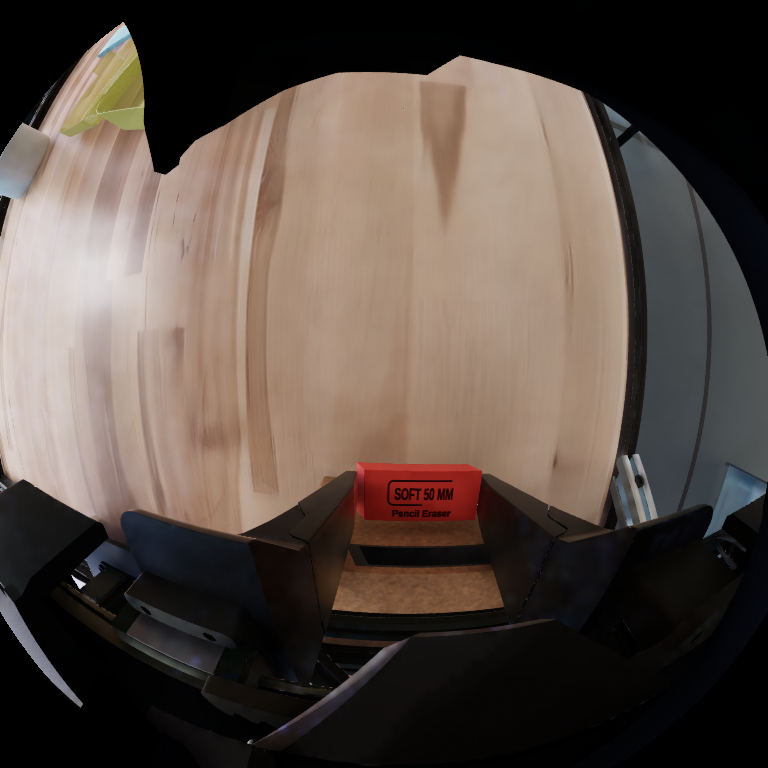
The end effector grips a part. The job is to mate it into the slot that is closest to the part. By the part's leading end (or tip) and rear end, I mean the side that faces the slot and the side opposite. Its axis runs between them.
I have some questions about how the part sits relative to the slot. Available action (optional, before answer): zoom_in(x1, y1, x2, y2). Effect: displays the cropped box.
zoom_in(270, 340, 570, 640)
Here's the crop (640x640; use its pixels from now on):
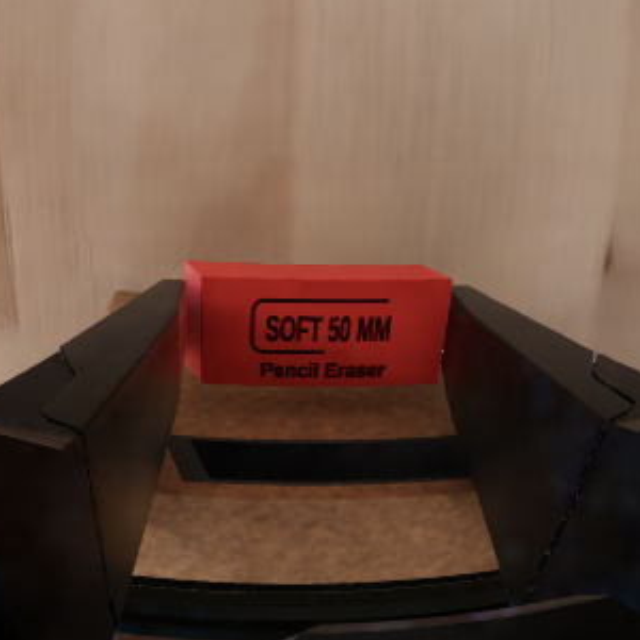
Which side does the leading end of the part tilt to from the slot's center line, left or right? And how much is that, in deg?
0 deg
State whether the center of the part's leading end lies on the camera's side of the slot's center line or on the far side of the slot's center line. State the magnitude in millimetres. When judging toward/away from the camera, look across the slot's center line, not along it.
Far side, 12.9 mm
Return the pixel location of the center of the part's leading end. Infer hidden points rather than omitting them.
(309, 376)
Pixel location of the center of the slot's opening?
(334, 461)
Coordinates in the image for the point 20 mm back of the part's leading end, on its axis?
(317, 272)
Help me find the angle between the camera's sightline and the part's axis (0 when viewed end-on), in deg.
58 deg
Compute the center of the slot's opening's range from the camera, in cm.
11.1 cm
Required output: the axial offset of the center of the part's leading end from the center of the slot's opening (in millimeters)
8.6 mm
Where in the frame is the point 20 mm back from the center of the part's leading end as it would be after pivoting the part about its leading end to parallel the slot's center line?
(317, 271)
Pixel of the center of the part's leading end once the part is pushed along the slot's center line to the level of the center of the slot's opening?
(306, 416)
